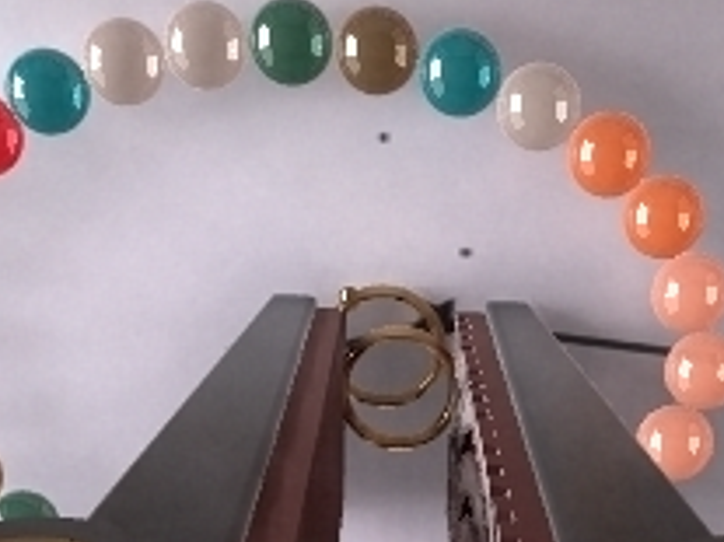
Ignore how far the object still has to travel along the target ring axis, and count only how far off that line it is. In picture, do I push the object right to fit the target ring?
No

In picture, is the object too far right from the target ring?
Yes

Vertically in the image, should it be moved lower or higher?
Higher

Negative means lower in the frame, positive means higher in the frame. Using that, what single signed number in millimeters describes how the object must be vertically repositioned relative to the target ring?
+3.5 mm

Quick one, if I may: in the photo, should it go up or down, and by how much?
Up, 3.5 mm
